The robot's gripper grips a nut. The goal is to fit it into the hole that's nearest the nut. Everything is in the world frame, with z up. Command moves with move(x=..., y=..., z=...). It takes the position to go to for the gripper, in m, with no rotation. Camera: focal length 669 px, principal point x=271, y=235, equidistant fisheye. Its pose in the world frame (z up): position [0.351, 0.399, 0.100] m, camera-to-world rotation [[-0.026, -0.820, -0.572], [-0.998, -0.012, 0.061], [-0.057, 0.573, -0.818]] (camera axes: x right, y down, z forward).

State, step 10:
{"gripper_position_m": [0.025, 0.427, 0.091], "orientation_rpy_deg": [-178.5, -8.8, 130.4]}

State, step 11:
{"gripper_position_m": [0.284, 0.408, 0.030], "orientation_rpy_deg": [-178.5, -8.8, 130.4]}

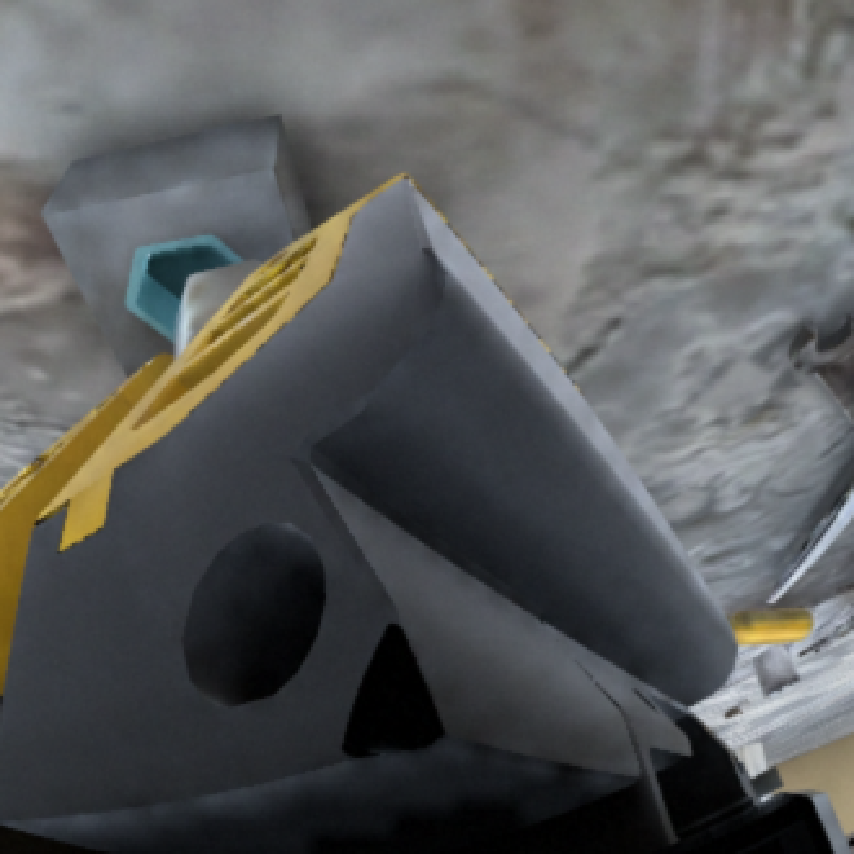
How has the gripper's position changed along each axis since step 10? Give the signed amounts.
[0.259, -0.019, -0.061]
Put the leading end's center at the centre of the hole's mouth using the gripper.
move(x=0.282, y=0.415, z=0.025)
